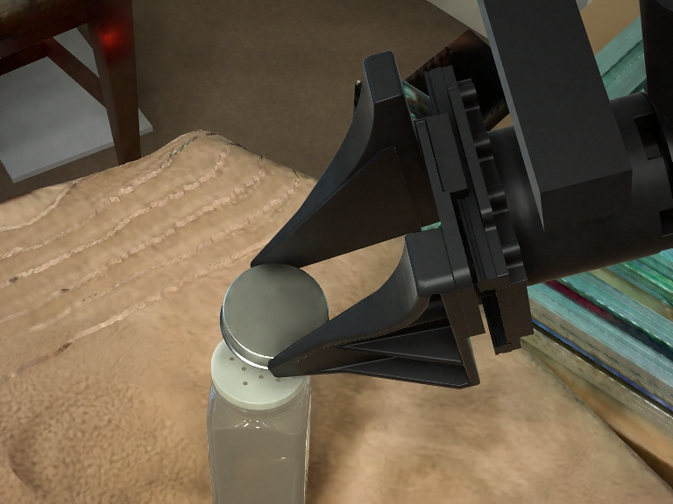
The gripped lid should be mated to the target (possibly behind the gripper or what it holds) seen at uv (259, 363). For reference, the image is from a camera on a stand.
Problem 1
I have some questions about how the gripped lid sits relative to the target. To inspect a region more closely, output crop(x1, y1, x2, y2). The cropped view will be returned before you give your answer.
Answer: crop(150, 250, 390, 490)
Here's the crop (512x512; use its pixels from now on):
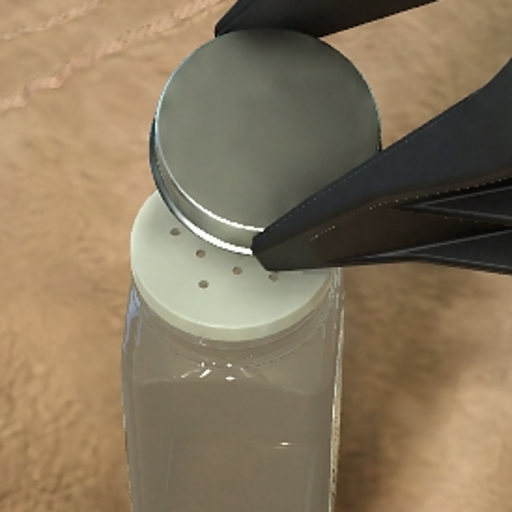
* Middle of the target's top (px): [233, 241]
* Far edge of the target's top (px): [231, 157]
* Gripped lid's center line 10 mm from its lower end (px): [268, 127]
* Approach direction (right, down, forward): [-0.03, 0.64, 0.76]
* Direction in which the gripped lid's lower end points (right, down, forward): [-0.09, 0.45, 0.89]
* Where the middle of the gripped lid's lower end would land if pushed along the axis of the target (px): [266, 178]
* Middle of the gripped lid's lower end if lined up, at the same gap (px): [232, 213]
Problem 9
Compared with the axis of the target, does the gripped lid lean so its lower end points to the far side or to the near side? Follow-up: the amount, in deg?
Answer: 13 deg to the far side
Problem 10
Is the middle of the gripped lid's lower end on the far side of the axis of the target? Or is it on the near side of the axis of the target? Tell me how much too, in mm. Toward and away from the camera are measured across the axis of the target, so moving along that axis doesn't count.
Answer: 14.4 mm to the far side
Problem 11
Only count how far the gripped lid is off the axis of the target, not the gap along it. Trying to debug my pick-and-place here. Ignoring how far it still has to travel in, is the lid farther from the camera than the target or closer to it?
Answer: Farther
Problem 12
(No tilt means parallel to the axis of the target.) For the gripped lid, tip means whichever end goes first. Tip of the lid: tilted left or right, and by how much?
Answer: Left by 3°
